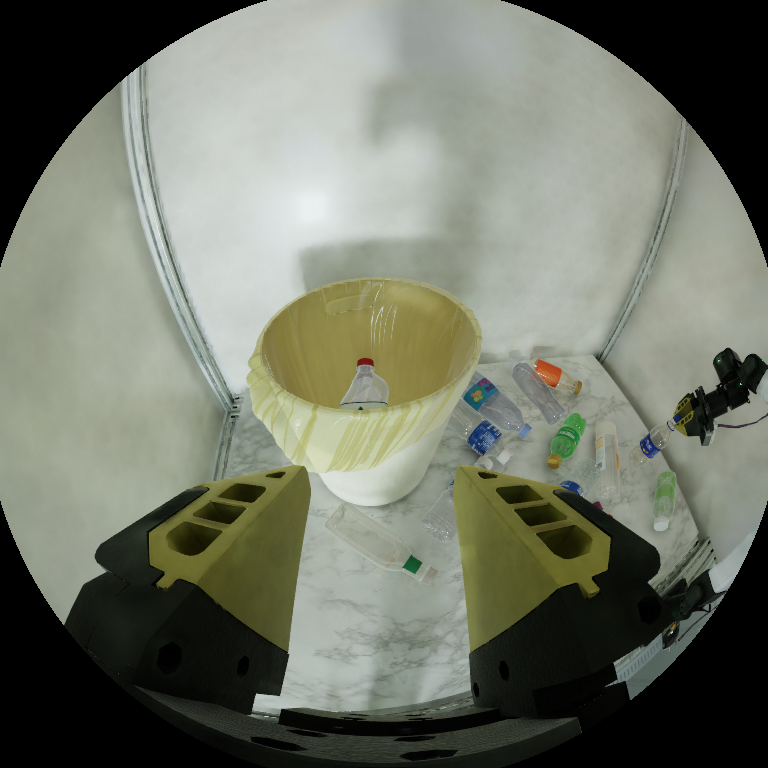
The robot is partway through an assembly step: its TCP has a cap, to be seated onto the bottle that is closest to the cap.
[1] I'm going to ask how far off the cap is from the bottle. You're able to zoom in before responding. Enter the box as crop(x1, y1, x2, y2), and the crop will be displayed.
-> crop(640, 370, 740, 470)
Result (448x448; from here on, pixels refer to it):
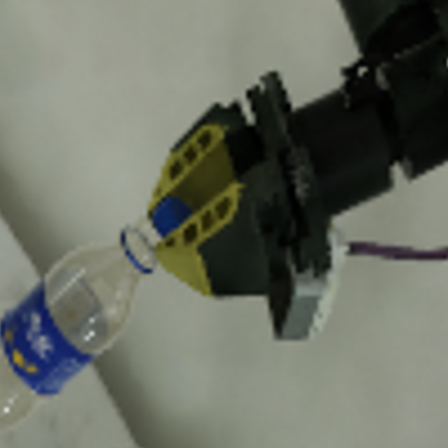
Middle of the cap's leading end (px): (169, 231)
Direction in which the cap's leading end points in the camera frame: [-0.02, 0.69, 0.72]
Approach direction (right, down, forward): [-0.01, 0.69, 0.73]
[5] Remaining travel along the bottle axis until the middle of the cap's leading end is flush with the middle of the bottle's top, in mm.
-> Hard to tell at this size: about 0 to 37 mm. A closer look would settle it.
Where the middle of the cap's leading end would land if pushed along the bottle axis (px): (160, 240)
